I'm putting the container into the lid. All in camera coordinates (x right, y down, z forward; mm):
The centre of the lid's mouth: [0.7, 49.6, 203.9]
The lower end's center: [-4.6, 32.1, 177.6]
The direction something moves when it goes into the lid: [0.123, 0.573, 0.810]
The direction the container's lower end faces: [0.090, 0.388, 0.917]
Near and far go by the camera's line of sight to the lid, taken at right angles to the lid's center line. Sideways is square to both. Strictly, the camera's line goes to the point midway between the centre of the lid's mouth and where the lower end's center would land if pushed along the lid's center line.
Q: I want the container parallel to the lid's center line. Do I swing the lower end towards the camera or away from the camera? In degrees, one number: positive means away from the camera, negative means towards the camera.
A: -12
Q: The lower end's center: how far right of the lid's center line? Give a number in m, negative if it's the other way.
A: -0.0015
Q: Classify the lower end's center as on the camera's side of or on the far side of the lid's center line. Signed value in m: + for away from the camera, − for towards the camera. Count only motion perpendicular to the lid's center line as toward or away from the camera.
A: -0.0005
